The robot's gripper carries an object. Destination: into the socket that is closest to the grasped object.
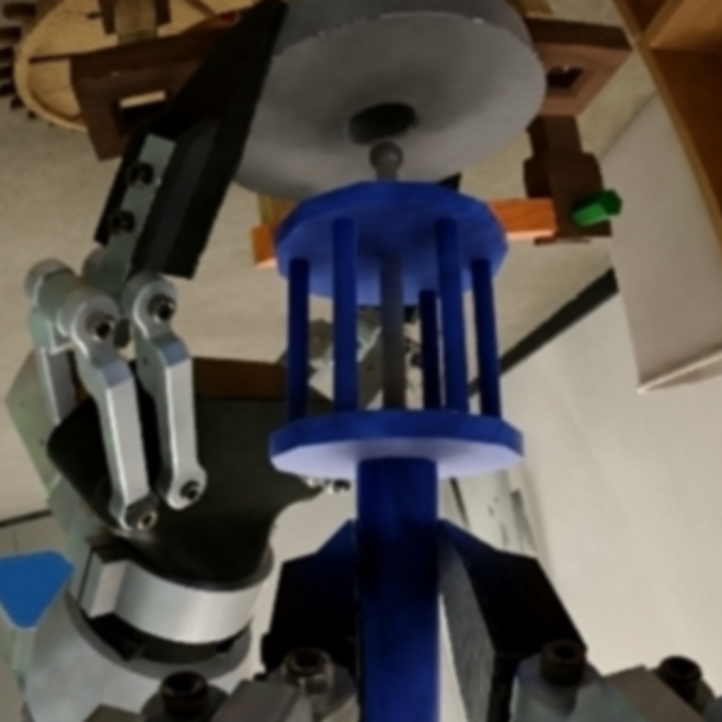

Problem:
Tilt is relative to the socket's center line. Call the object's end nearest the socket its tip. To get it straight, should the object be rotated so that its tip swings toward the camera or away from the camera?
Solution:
Toward the camera
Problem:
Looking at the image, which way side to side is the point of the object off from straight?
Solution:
Right
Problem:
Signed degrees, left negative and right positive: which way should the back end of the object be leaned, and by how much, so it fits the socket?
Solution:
+10°
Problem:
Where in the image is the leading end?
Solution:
[385, 144]
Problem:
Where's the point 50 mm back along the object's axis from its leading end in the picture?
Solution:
[393, 339]
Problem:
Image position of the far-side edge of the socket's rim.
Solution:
[387, 142]
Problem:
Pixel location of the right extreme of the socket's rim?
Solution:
[418, 116]
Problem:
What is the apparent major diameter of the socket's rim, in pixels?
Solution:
74 px
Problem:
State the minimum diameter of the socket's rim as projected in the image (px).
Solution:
37 px
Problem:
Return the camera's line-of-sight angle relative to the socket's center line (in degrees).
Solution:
58 degrees
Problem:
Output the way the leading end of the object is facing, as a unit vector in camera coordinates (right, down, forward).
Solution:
[-0.01, -1.00, 0.08]
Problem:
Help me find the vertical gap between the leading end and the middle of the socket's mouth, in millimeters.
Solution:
5.4 mm
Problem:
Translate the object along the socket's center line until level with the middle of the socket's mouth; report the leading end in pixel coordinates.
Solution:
[380, 125]
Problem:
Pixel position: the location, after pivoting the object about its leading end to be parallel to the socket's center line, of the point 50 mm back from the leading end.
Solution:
[438, 341]
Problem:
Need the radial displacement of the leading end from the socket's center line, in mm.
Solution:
0.6 mm
